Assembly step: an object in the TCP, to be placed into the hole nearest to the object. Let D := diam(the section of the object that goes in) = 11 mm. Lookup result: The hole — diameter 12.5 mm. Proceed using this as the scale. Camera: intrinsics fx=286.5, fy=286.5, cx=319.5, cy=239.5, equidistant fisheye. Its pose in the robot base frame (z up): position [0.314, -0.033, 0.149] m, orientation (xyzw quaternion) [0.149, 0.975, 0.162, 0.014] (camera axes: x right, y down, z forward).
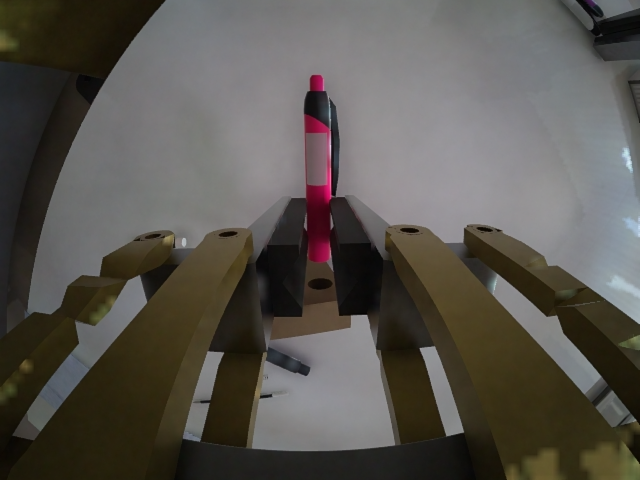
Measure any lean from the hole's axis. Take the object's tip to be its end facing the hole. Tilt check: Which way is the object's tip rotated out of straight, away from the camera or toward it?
The tip is rotated 6° away from the camera.
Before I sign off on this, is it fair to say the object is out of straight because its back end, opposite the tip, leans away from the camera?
No
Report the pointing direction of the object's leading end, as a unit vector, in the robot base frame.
[0.28, 0.95, -0.11]
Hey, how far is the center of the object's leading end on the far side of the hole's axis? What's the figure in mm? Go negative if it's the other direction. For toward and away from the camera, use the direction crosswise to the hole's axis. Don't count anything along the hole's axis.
2
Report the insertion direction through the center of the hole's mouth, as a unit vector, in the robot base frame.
[0.27, 0.96, 0.00]
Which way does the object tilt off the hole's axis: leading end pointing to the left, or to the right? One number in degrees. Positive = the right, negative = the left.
-1
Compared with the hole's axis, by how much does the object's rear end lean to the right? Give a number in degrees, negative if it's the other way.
1
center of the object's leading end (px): [319, 256]
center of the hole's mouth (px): [320, 283]
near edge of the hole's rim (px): [320, 289]
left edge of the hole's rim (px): [307, 284]
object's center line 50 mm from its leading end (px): [317, 153]
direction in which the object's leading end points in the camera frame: [0.01, 0.90, 0.43]
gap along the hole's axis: 14 mm
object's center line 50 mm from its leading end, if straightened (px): [315, 152]
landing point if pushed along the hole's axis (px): [320, 282]
